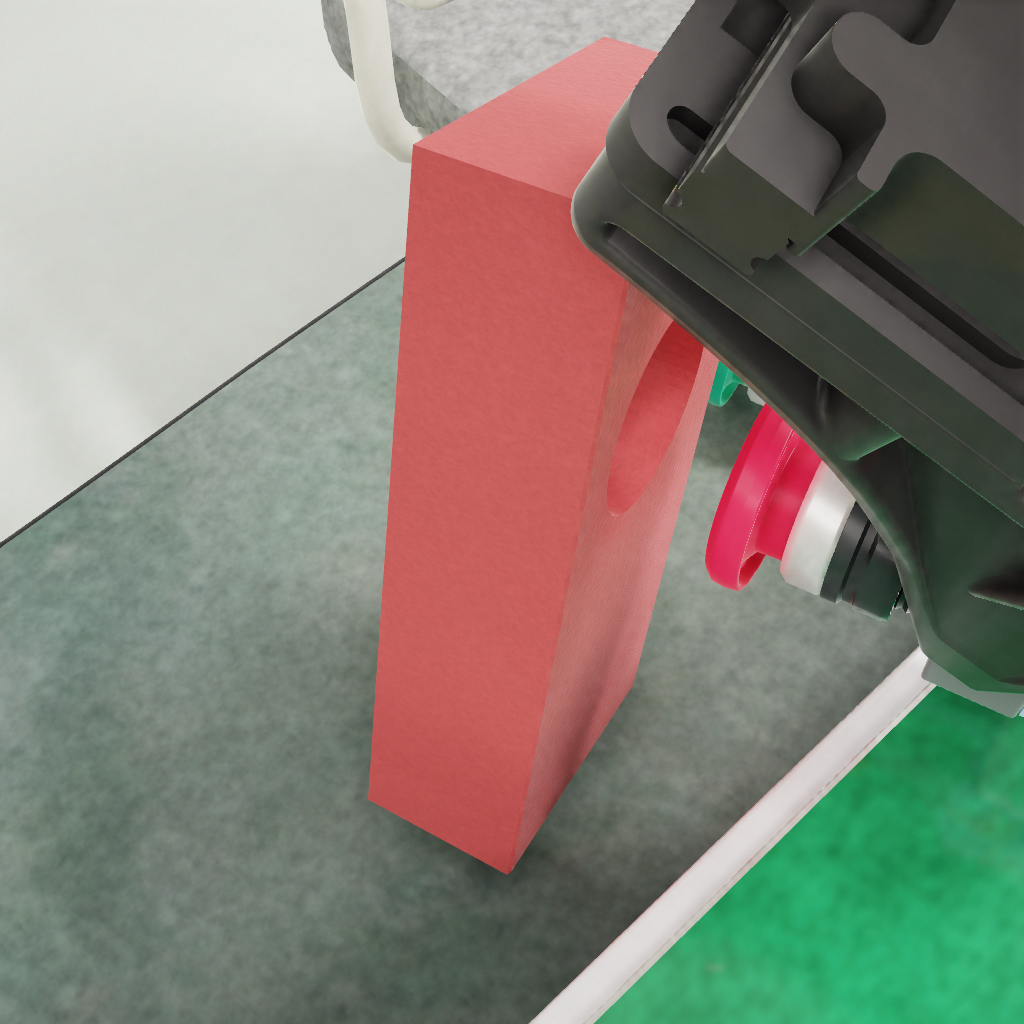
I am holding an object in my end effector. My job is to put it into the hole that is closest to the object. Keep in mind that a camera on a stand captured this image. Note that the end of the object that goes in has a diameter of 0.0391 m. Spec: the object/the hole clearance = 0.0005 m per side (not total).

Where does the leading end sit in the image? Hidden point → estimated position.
[740, 471]
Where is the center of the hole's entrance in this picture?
[658, 409]
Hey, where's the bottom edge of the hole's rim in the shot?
[615, 516]
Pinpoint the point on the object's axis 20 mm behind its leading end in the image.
[850, 515]
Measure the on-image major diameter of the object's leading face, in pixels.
204 px
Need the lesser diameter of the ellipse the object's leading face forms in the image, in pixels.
33 px
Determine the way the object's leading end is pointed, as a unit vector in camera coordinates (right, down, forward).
[-0.87, -0.39, 0.31]
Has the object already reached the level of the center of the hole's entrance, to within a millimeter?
No
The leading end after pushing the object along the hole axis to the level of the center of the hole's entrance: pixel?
[652, 436]
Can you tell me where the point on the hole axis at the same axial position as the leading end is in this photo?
[748, 444]
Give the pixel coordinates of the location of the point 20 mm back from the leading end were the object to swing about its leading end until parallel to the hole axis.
[850, 515]
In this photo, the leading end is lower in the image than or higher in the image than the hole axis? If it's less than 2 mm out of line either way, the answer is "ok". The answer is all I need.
Lower
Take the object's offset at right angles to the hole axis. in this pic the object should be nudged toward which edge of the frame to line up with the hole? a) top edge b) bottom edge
a
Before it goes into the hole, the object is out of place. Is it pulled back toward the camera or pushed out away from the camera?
Pushed out
